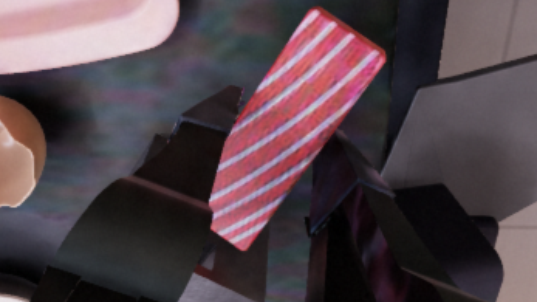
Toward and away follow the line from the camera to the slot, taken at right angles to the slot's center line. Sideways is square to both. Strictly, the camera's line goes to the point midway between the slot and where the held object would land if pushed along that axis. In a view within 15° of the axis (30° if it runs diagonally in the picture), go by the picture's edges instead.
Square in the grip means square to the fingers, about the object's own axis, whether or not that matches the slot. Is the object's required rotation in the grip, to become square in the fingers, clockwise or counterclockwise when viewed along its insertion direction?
Counterclockwise
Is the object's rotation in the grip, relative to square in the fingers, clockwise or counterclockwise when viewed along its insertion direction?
Clockwise
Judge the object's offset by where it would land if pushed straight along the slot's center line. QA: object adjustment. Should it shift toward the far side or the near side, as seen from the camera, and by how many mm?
Near side, 3.0 mm
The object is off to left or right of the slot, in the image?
Right
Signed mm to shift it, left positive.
5.3 mm
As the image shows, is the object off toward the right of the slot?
Yes
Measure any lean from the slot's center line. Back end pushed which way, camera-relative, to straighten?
Toward the camera.
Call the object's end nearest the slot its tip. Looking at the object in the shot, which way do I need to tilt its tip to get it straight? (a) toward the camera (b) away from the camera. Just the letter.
b
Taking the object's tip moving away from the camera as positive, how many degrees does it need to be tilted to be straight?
8°
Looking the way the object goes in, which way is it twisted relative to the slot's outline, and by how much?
Clockwise, 15°
